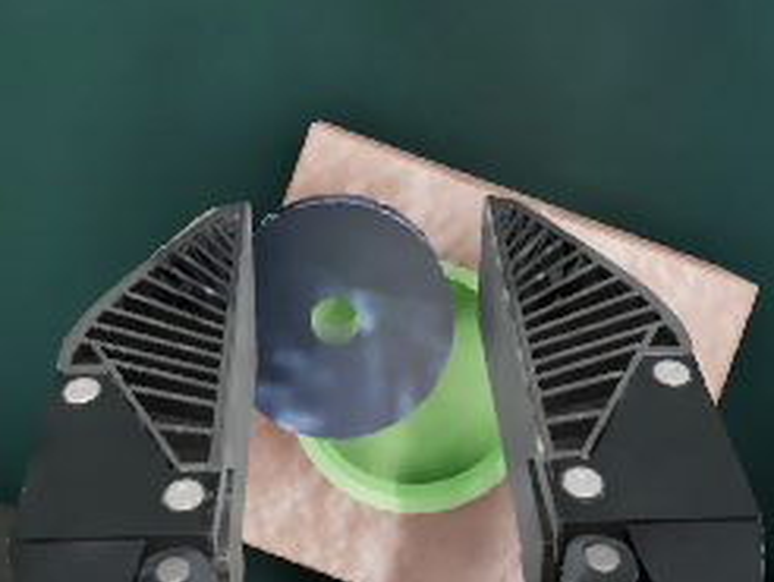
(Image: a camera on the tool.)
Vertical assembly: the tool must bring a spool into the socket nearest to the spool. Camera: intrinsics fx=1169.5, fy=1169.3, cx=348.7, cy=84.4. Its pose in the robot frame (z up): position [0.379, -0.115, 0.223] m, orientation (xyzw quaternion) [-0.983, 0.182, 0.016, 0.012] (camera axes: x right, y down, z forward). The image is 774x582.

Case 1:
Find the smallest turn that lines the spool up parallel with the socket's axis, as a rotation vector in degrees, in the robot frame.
[-2, 0, 0]

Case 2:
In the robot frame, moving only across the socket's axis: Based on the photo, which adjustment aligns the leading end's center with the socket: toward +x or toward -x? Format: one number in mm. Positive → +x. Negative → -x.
6.8

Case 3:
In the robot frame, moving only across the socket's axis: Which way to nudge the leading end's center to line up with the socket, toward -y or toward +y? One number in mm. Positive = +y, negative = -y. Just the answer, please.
-21.4

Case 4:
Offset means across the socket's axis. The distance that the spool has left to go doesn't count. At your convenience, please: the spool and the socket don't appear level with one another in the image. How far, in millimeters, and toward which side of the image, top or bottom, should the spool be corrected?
Toward the bottom, 17.5 mm

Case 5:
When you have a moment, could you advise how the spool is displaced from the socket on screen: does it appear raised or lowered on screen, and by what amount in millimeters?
Raised, 17.5 mm
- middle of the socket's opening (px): (413, 385)
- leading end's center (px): (337, 303)
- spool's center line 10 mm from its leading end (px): (335, 315)
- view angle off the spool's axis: 12 deg
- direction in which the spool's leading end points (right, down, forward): [0.02, -0.02, 1.00]
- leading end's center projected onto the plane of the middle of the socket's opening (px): (340, 292)
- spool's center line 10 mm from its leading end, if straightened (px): (334, 313)
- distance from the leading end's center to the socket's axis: 22.4 mm
